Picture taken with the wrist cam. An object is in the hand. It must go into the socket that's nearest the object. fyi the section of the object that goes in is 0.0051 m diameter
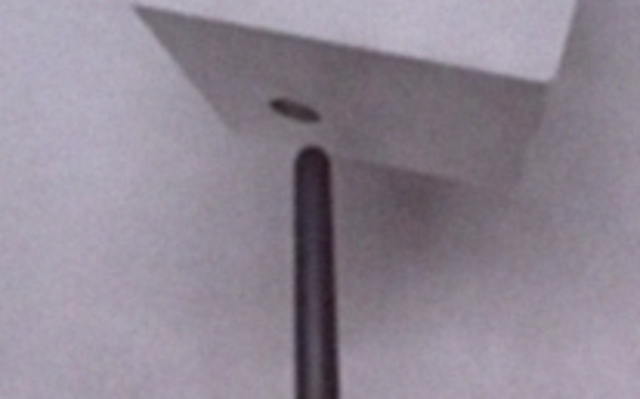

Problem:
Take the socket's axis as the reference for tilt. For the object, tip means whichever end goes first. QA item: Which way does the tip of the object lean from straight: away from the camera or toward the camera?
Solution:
The tip leans 8° away from the camera.
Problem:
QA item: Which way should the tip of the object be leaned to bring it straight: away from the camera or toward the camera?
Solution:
The tip should be leaned 8° toward the camera.
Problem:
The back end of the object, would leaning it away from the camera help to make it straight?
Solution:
Yes
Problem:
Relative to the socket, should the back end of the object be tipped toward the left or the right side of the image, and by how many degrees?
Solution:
Toward the left side, 15 degrees
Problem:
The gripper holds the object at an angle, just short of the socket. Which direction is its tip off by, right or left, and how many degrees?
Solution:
Left, 15 degrees
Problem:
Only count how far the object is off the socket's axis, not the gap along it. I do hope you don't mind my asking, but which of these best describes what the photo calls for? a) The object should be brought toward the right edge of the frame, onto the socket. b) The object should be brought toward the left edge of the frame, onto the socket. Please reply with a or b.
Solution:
b
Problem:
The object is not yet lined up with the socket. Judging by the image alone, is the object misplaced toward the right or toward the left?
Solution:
Toward the right
